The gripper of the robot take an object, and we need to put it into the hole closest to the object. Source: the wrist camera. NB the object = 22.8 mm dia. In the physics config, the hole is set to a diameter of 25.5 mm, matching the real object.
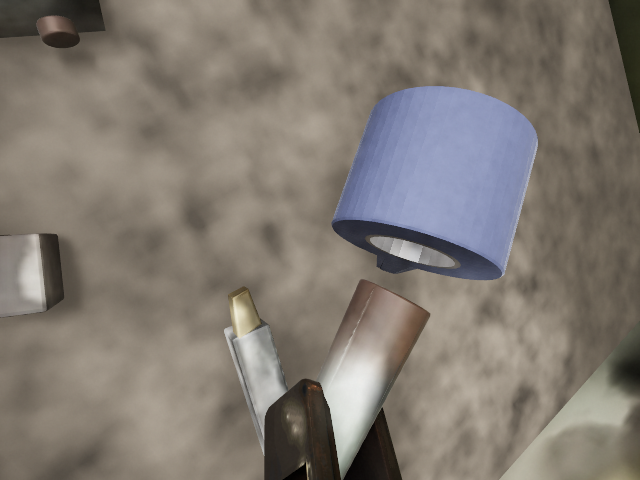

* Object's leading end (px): (394, 295)
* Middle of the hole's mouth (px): (410, 252)
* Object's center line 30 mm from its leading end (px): (348, 389)
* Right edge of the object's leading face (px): (431, 314)
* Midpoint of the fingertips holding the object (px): (323, 404)
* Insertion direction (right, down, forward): [0.33, -0.93, 0.16]
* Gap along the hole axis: 13.6 mm
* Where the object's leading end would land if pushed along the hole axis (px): (408, 252)
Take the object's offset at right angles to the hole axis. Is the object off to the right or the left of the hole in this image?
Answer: The left
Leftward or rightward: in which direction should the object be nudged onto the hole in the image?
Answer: Rightward
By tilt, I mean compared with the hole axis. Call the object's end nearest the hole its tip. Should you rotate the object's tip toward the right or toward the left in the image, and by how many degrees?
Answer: Toward the left, 9°
